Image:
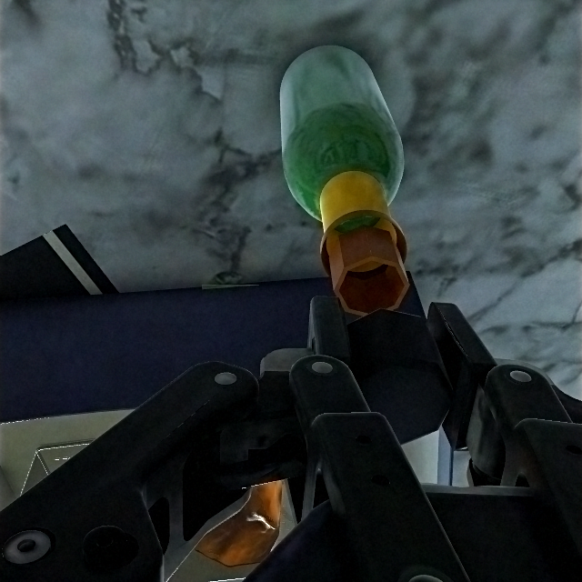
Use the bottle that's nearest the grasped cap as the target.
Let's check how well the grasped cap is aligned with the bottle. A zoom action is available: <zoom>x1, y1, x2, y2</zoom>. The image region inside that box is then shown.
<zoom>240, 180, 530, 470</zoom>
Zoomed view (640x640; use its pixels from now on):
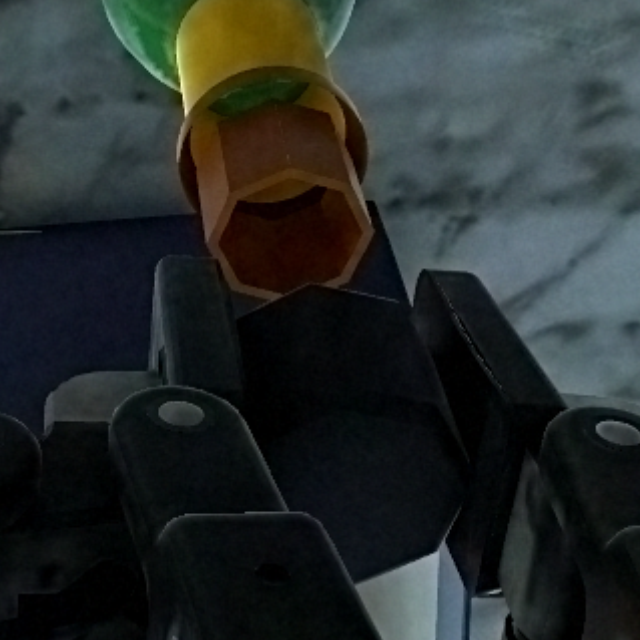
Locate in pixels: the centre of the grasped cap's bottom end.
[316, 373]
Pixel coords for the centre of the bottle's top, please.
[290, 238]
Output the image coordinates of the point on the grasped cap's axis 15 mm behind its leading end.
[336, 458]
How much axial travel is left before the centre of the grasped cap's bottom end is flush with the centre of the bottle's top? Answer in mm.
28.3 mm
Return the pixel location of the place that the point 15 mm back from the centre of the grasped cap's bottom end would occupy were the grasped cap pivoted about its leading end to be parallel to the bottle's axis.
[336, 465]
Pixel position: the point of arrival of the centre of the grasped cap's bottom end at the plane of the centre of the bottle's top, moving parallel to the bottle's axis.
[285, 233]
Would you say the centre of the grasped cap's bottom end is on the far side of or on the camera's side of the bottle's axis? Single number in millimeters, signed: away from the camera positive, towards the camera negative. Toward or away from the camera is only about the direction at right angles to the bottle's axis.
-1.0
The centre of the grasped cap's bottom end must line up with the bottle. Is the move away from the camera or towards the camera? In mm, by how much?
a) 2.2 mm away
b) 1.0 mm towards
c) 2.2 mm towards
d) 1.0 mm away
d
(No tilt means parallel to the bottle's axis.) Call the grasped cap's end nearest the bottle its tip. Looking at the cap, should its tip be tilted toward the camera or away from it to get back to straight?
toward
